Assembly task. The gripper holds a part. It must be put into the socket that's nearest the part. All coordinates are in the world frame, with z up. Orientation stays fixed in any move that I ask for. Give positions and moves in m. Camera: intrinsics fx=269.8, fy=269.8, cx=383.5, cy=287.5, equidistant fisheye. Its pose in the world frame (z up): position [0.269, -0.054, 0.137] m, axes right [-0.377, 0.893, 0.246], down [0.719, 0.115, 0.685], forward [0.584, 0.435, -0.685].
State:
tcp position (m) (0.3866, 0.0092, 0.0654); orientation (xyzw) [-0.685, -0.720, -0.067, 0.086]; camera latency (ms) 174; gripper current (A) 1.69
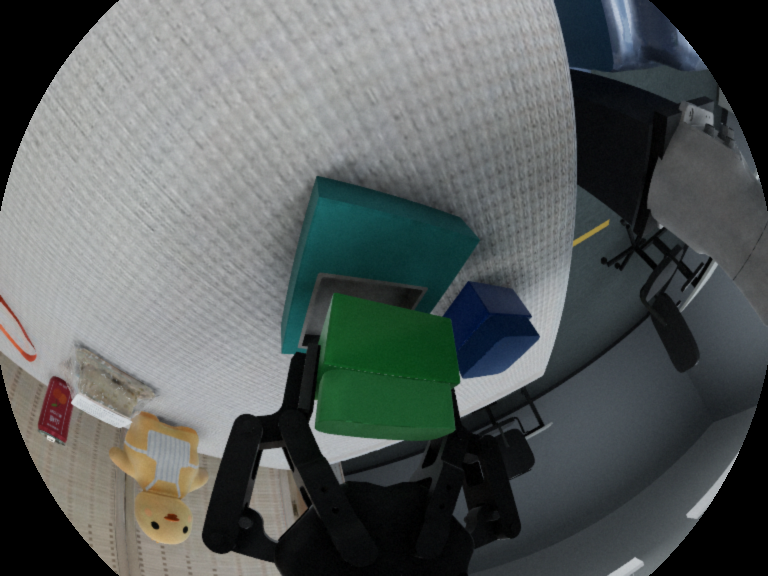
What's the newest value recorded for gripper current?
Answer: 1.69 A
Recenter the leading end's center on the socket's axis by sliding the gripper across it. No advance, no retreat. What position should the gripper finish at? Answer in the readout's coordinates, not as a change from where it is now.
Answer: (0.3962, 0.0060, 0.0654)
